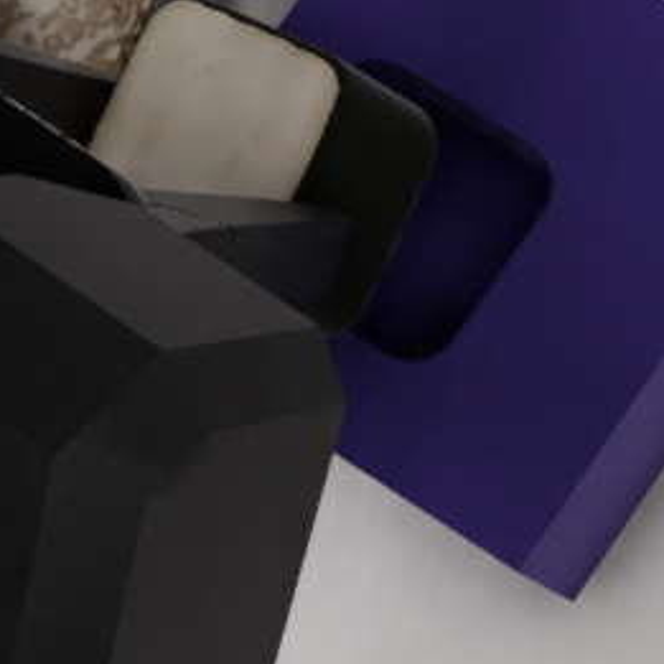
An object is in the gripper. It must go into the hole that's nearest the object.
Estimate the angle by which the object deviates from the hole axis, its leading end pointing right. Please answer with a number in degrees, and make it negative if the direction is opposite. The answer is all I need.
+15
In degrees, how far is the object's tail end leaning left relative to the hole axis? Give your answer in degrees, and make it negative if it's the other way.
+15
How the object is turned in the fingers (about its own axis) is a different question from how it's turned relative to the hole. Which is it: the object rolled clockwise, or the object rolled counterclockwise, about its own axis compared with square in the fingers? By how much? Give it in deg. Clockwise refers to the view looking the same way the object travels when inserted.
counterclockwise, 6°
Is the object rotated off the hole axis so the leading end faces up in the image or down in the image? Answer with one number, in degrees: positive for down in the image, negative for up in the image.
-2
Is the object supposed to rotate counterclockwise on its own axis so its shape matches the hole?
no
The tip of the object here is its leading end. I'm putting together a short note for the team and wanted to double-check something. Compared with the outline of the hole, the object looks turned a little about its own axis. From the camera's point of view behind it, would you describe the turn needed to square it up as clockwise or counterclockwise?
Clockwise
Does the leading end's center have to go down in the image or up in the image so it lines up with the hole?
up
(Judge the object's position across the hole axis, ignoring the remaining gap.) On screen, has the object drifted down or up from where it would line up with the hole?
Down
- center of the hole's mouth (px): (393, 207)
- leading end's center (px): (306, 194)
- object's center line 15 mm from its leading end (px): (242, 163)
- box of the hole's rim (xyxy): [215, 41, 571, 379]
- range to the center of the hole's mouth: 31.6 cm
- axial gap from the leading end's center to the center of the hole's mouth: 9.1 mm
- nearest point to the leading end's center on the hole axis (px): (373, 187)
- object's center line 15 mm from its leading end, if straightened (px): (266, 158)
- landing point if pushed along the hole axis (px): (328, 214)
